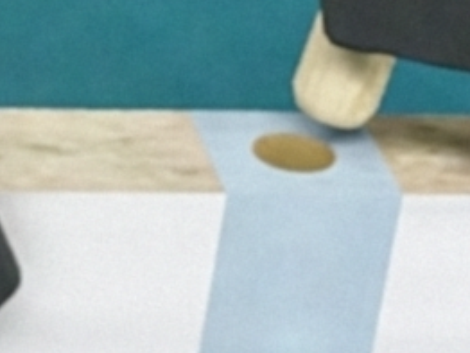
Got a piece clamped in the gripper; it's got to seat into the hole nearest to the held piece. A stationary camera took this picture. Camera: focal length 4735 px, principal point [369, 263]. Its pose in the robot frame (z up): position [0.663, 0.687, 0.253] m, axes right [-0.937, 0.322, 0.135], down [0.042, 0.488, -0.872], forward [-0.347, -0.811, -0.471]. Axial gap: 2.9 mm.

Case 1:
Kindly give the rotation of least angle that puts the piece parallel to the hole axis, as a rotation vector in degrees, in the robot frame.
[-1, 13, 0]
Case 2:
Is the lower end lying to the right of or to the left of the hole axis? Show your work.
Lower end at [329, 111], hole at [293, 153]
Gap along the axis ≈ 2.9 mm
Pushed straight in, it lands at [325, 138]
Its miss has a component of 29.0 px to the right
Scale that way ≈ 10.75 px/mm
Offset = 29.0 / 10.75 = 2.7 mm
Final answer: right
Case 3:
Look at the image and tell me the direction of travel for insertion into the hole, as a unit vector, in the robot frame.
[0.00, 0.00, -1.00]
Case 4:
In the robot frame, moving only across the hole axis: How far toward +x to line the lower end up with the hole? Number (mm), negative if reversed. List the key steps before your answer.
Move to the right ≈ -2.7 mm, along [-0.93, 0.38, 0.00]
Move further from the camera ≈ -3.9 mm, along [-0.38, -0.93, 0.00]
x: -2.7 × -0.93 + -3.9 × -0.38 = 4.0 mm
Final answer: 4.0
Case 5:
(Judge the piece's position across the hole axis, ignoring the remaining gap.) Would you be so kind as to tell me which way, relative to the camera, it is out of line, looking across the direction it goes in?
Away from the camera
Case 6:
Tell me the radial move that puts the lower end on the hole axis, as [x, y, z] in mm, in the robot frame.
[3.9, 2.6, 0.0]
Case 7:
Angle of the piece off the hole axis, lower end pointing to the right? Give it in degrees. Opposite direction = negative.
-11
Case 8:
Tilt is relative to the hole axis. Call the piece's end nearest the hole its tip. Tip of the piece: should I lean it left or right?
Right.
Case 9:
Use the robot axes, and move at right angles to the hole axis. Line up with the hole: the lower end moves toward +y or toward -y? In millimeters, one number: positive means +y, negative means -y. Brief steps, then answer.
Move to the right ≈ -2.7 mm, along [-0.93, 0.38, 0.00]
Move further from the camera ≈ -3.9 mm, along [-0.38, -0.93, 0.00]
y: -2.7 × 0.38 + -3.9 × -0.93 = 2.6 mm
Final answer: 2.6
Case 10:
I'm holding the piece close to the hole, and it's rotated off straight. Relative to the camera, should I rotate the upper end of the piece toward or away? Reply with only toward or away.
toward
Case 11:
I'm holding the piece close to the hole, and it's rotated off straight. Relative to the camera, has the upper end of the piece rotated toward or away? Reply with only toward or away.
away
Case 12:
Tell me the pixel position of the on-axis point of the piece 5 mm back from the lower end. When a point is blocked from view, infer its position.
[346, 63]
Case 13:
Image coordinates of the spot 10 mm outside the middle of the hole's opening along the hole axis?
[307, 56]
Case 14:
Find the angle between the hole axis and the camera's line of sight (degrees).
63°
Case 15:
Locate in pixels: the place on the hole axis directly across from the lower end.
[297, 125]
